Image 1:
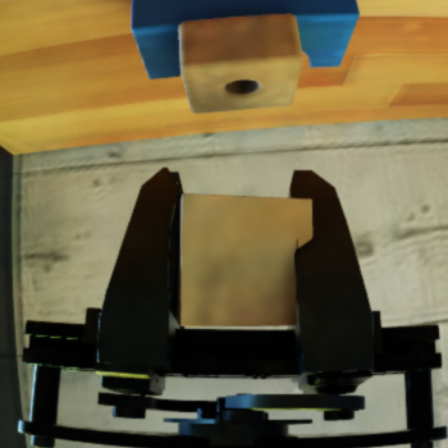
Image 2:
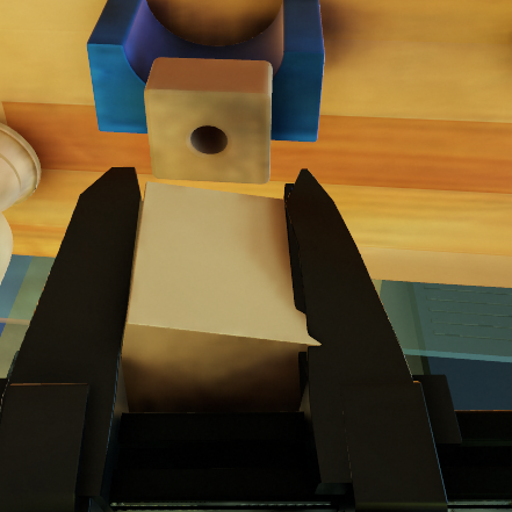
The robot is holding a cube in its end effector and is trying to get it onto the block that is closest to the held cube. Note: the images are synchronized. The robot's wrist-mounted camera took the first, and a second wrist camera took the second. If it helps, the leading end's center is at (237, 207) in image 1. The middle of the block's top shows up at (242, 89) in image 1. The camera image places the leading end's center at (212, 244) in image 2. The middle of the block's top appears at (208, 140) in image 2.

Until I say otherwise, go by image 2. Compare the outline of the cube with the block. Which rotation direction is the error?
Clockwise
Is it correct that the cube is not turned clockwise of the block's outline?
No
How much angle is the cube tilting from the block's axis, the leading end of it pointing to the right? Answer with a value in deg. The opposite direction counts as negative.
-5.1
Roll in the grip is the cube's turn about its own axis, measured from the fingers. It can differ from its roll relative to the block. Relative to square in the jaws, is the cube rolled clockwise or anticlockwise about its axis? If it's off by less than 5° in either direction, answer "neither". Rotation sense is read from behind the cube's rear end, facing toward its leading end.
Clockwise
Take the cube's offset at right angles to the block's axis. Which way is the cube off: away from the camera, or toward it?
toward
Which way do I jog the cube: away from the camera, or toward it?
away
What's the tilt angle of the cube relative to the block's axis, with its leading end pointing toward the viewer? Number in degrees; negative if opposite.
-2.8
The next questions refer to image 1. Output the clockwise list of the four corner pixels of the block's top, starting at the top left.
(179, 68), (305, 58), (293, 107), (191, 116)
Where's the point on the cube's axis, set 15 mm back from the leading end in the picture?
(237, 267)
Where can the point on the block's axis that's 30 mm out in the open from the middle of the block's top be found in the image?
(253, 199)
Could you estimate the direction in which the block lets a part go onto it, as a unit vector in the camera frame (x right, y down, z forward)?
[-0.09, -0.97, 0.21]
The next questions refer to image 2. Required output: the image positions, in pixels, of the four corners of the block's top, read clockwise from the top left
(141, 89), (272, 94), (269, 187), (151, 180)
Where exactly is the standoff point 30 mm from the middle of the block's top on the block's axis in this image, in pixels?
(192, 243)
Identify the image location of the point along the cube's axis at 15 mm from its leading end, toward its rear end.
(211, 313)
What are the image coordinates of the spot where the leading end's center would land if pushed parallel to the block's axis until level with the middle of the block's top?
(225, 135)
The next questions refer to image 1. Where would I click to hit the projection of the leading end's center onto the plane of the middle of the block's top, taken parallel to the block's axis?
(227, 93)
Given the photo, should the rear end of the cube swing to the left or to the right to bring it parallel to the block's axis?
Right
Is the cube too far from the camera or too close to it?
Too far from the camera, by 1.6 mm.
